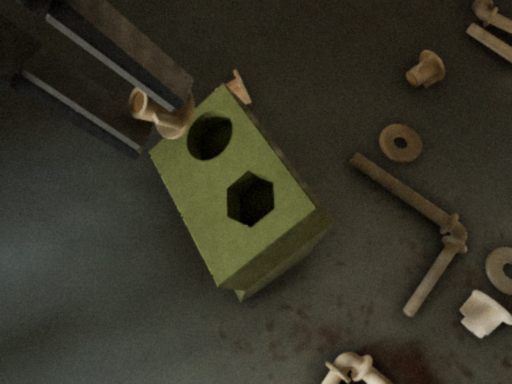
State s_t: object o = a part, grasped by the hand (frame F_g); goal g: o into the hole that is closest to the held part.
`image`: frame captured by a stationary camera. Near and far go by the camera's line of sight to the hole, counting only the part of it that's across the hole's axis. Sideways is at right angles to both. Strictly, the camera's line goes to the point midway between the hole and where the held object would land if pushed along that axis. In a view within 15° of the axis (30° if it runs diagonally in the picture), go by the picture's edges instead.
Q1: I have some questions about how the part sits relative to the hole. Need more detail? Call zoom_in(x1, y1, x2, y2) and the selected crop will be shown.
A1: zoom_in(120, 60, 270, 210)
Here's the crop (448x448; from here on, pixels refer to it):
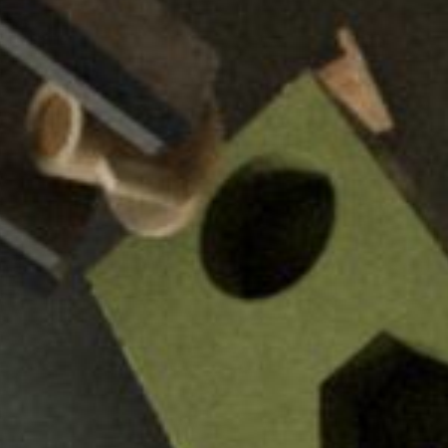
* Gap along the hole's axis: 21.4 mm
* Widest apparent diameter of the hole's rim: 161 px
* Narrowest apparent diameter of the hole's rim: 122 px
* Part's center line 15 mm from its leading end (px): [76, 130]
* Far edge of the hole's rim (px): [217, 189]
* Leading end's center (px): [166, 151]
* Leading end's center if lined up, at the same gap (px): [180, 162]

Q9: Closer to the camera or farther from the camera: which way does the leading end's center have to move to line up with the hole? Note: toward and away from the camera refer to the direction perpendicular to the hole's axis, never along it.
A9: Closer

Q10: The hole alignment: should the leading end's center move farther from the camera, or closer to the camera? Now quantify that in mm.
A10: Closer, 3.6 mm
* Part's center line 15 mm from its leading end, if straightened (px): [94, 99]

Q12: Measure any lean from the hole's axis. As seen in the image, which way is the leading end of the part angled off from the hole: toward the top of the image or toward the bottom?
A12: top

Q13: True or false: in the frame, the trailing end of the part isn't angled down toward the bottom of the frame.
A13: False
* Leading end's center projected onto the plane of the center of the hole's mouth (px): [251, 213]
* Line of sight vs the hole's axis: 42°
